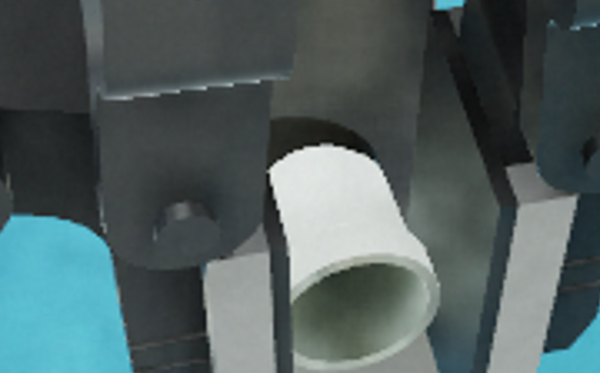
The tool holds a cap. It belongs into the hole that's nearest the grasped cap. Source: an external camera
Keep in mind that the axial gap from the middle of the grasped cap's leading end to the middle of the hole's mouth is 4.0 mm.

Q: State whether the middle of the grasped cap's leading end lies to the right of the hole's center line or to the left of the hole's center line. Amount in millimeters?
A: 3.0 mm right
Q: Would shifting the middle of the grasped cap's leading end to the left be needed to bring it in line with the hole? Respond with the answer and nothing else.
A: Yes
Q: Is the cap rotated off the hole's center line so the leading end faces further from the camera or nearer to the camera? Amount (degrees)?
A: 4 deg further
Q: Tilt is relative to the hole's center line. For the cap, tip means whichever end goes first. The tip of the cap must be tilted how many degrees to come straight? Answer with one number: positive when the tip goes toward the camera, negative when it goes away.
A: +4°
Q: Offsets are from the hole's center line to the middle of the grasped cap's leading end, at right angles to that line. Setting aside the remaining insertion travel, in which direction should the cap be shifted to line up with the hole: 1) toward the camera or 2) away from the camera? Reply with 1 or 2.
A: 2
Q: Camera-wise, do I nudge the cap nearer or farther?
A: farther
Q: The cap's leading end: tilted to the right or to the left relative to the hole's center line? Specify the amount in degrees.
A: 7 deg left
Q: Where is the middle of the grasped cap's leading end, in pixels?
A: (313, 188)
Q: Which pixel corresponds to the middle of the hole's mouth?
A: (282, 183)
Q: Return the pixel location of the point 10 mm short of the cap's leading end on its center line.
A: (337, 261)
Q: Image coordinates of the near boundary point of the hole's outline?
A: (271, 118)
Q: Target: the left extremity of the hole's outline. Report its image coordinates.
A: (182, 199)
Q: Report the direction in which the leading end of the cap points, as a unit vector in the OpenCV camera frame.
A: [-0.26, -0.73, 0.63]
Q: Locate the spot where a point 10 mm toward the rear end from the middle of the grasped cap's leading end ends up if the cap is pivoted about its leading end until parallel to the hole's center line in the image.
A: (326, 267)
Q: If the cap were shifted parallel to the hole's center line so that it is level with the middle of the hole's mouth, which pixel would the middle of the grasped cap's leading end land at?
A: (308, 157)
